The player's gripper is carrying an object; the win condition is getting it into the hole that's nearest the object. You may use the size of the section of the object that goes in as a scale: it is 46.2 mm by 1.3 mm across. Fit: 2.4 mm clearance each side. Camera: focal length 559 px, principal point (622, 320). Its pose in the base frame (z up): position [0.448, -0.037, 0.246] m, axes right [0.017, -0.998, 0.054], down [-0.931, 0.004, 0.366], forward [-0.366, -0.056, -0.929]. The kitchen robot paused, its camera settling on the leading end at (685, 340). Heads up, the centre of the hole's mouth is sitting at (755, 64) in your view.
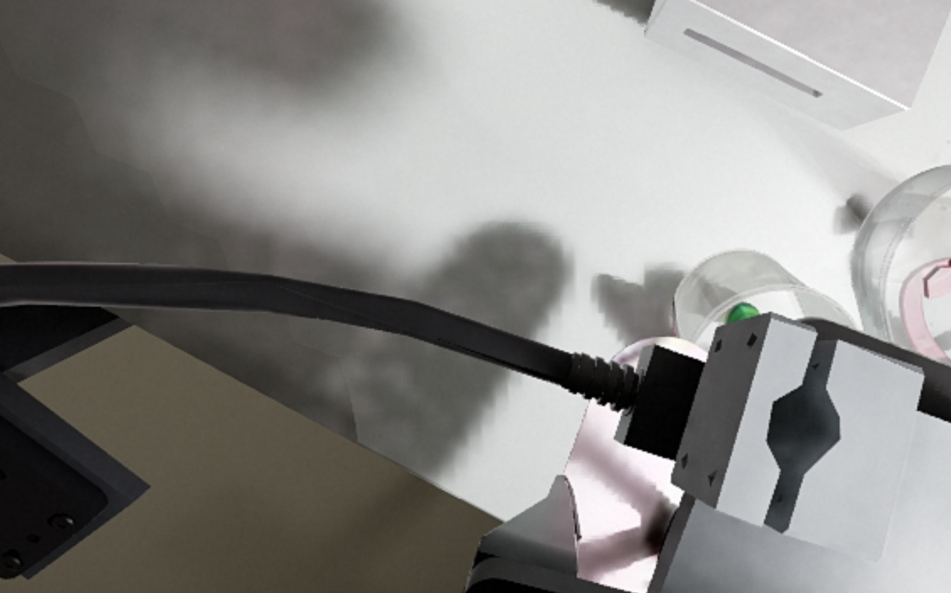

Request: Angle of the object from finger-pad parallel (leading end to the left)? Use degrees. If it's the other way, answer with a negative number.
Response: 0
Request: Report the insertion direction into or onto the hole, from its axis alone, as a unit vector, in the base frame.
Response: [0.90, -0.35, -0.25]
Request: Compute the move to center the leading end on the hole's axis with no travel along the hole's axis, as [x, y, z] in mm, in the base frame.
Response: [3.4, 10.6, -2.5]
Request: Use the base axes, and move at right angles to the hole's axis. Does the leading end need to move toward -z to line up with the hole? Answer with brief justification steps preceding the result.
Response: Move to the right ≈ -11.5 mm, along [-0.29, -0.92, 0.26]
Move further from the camera ≈ -0.5 mm, along [-0.32, -0.17, -0.93]
z: -11.5 × 0.26 + -0.5 × -0.93 = -2.5 mm
Answer: Yes
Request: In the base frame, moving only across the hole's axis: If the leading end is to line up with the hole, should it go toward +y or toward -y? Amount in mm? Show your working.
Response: Move to the right ≈ -11.5 mm, along [-0.29, -0.92, 0.26]
Move further from the camera ≈ -0.5 mm, along [-0.32, -0.17, -0.93]
y: -11.5 × -0.92 + -0.5 × -0.17 = 10.7 mm
Answer: +y, 10.7 mm
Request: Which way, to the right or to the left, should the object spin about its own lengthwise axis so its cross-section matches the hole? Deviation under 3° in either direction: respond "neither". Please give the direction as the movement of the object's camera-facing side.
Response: neither
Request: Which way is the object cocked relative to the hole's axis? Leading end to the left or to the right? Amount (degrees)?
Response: Left, 1°
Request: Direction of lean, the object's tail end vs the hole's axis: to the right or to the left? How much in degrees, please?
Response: Right, 1°
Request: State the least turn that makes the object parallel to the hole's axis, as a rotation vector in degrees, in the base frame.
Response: [0, -1, -1]
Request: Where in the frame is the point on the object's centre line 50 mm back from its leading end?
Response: (635, 474)
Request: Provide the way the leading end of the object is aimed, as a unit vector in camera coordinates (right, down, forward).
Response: [0.34, -0.94, -0.07]
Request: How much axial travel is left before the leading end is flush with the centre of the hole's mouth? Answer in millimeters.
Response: 93.2 mm
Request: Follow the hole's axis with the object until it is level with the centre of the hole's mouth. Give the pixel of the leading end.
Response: (788, 75)
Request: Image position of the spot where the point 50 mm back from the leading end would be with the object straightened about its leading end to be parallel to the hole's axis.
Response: (633, 473)
